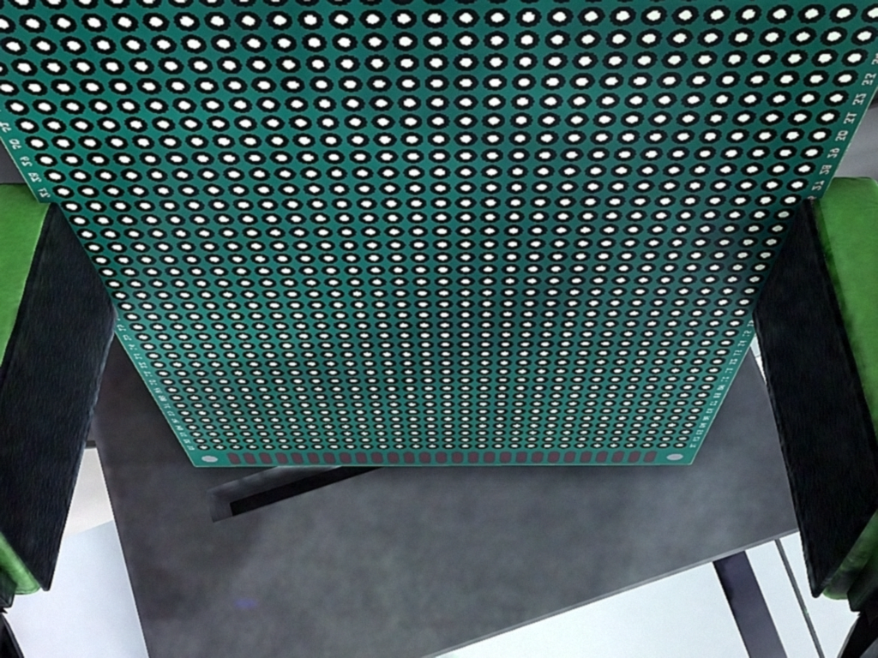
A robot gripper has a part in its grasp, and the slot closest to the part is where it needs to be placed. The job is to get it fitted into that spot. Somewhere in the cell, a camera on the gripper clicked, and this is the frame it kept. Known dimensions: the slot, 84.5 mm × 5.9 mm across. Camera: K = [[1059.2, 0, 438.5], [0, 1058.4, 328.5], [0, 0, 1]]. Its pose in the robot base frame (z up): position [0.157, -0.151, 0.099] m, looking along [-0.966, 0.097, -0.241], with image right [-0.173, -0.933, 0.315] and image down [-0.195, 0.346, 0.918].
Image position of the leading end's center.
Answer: (441, 461)

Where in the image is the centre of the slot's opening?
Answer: (439, 430)

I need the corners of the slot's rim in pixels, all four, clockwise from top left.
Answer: (203, 490), (657, 342), (669, 373), (212, 523)

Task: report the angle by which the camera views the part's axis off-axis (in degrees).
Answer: 22

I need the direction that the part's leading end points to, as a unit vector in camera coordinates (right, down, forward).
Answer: [0.02, 0.49, 0.87]

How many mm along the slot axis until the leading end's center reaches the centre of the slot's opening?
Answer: Unclear from nearly end-on: about 0 to 19 mm. A side view would settle it.

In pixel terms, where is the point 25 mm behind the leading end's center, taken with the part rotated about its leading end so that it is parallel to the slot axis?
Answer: (441, 437)

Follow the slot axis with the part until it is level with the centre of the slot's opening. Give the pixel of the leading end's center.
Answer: (441, 472)

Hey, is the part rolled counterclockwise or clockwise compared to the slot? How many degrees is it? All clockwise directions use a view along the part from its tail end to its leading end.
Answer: 18 degrees clockwise

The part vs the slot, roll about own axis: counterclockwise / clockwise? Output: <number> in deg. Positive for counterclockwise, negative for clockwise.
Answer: -18

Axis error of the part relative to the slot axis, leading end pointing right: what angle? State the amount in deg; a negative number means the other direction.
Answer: +1

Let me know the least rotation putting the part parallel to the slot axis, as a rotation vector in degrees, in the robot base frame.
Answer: [-3, -14, 4]

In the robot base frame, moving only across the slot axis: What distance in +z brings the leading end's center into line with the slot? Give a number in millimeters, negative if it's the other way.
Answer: -7

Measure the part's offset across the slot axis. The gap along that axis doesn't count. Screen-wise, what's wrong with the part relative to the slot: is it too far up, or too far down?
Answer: It's too far down on the screen.

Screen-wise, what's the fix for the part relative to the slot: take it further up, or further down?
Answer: Take it further up on the screen.

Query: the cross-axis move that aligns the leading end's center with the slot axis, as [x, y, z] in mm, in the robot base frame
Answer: [-0.4, -2.0, -7.0]

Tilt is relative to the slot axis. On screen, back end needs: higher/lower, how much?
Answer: Lower, 15°

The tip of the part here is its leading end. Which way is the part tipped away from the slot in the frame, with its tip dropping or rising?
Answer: dropping

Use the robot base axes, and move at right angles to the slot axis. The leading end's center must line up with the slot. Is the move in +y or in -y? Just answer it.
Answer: -y
